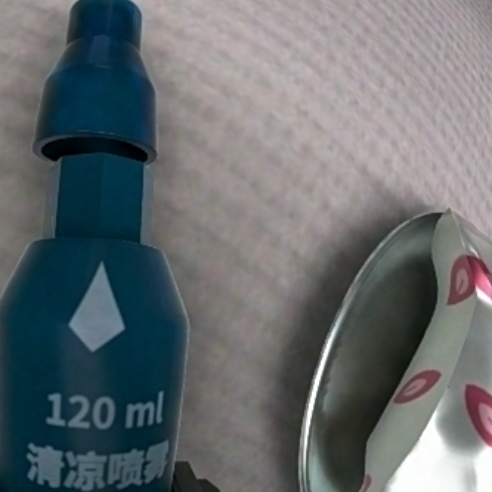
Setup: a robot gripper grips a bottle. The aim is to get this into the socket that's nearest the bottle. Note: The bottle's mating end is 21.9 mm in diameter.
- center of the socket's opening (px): [94, 154]
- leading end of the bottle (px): [101, 172]
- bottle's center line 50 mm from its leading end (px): [86, 396]
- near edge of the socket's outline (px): [95, 136]
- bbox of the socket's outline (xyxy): [41, 136, 148, 168]
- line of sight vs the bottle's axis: 69.6 degrees
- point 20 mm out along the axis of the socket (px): [88, 238]
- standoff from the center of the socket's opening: 5 mm
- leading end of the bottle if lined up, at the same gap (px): [92, 174]
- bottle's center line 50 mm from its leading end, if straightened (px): [86, 389]
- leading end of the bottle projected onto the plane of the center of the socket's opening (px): [102, 152]

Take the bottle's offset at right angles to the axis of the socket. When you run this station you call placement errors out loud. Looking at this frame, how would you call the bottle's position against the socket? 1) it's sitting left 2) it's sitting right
2

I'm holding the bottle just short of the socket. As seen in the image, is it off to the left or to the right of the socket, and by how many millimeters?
To the right, 2 mm

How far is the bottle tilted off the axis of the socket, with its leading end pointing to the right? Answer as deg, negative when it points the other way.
0.0

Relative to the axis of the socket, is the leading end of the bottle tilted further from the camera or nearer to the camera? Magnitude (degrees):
further, 5.8 degrees
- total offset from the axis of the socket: 3 mm
